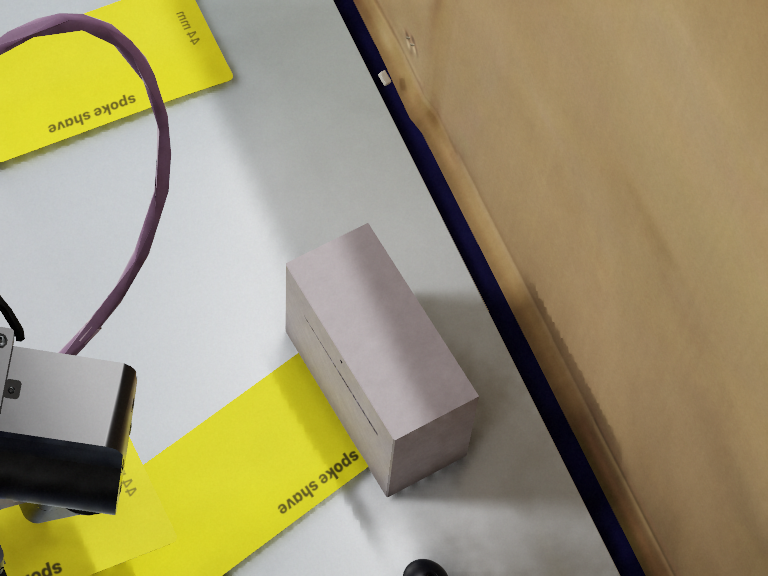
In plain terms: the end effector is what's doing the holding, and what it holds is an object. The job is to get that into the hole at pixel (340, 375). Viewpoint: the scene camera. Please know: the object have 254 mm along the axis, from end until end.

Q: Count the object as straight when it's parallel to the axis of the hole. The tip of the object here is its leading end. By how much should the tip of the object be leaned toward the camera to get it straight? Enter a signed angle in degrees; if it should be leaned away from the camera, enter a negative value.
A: 5.4°

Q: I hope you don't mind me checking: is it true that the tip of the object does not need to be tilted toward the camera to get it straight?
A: No

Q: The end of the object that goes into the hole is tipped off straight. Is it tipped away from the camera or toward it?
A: away

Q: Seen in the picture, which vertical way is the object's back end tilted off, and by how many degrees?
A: Up, 5.7°

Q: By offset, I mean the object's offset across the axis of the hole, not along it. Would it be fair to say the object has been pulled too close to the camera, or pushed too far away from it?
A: pulled
